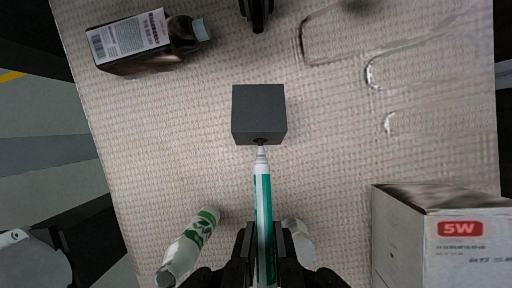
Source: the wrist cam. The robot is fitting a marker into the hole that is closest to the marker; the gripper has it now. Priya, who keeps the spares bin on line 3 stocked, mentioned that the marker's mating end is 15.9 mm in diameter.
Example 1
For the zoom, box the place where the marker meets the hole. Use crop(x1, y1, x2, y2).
crop(210, 90, 310, 190)
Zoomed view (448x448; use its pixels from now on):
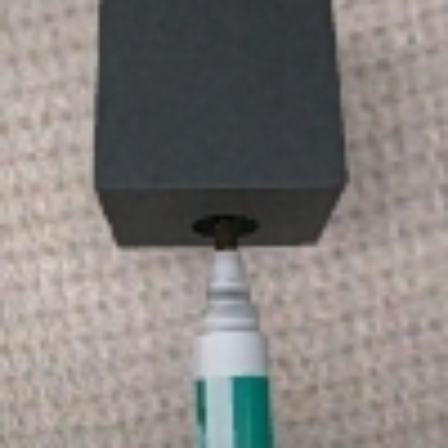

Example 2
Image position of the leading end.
[224, 218]

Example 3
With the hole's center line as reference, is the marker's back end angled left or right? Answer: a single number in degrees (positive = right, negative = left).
1.0

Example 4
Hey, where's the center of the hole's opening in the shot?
[225, 227]

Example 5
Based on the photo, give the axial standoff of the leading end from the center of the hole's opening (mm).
2 mm

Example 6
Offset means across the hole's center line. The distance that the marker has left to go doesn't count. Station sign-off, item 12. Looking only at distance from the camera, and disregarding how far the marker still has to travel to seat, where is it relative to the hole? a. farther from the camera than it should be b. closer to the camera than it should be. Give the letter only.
b

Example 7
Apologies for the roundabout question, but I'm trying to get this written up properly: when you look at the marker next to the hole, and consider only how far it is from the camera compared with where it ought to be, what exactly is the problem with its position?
It's too close to the camera

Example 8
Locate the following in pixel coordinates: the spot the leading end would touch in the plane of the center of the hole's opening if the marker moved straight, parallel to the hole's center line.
[224, 211]

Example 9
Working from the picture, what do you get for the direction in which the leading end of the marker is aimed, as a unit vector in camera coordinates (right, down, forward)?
[-0.04, -0.96, 0.29]

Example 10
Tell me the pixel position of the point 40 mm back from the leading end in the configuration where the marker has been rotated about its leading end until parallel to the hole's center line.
[229, 400]
